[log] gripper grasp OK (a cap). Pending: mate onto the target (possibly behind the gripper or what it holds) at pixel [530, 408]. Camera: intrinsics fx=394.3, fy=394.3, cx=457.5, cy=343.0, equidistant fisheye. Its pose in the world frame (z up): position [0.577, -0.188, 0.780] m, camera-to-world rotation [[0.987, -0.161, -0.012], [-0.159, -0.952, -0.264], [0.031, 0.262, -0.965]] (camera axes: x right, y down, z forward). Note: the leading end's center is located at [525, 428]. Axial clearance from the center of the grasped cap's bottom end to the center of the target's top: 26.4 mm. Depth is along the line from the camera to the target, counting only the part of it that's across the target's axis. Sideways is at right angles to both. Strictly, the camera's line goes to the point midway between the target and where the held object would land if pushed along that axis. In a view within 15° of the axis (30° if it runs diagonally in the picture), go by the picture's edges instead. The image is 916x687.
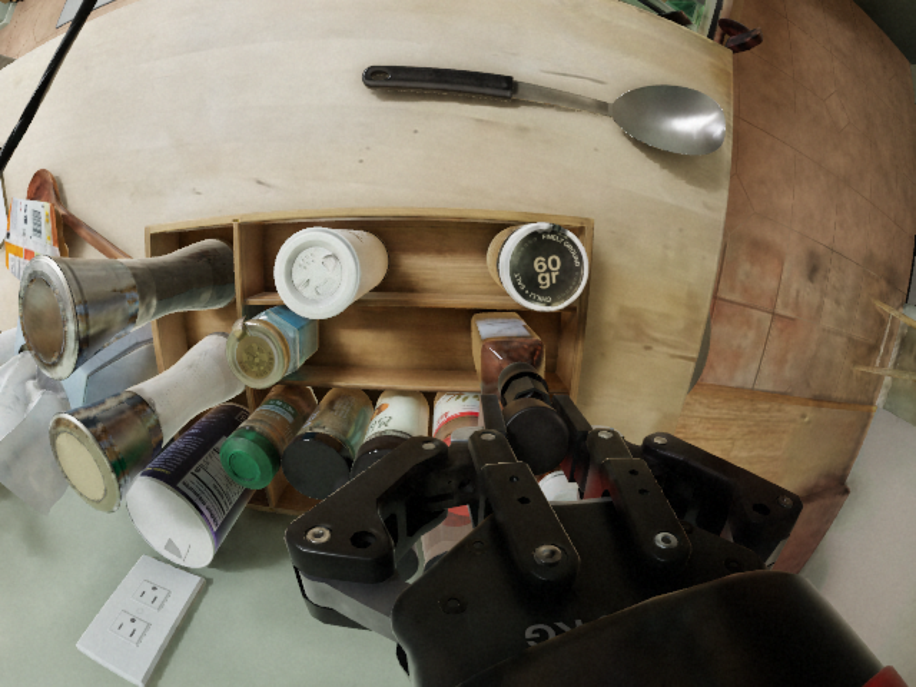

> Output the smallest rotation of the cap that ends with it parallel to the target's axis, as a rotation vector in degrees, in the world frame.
[13, -2, 0]
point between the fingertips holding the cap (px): [522, 415]

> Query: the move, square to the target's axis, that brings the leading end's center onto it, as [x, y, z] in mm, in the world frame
[7.0, -4.4, 0.0]

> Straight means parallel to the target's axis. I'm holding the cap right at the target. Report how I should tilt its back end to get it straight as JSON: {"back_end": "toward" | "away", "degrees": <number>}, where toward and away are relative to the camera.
{"back_end": "away", "degrees": 11.6}

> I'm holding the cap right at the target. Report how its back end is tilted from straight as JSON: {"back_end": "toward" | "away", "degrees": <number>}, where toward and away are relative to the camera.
{"back_end": "toward", "degrees": 11.6}
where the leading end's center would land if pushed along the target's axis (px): [515, 402]
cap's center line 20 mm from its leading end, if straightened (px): [535, 453]

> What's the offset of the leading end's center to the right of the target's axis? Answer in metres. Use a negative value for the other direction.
-0.0055

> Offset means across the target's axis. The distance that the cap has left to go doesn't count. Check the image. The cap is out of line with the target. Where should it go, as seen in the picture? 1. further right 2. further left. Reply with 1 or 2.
1

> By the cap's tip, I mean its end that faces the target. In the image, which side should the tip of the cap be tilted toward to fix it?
Right

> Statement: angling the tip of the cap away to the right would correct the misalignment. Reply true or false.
true

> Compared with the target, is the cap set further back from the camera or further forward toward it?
Further forward

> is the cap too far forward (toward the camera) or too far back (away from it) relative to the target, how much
too far forward, 6.2 mm
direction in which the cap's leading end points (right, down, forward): [-0.03, -0.04, 1.00]

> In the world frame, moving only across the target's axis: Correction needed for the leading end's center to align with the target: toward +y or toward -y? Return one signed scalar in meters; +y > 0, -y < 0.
-0.0044
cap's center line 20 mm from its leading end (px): [536, 442]
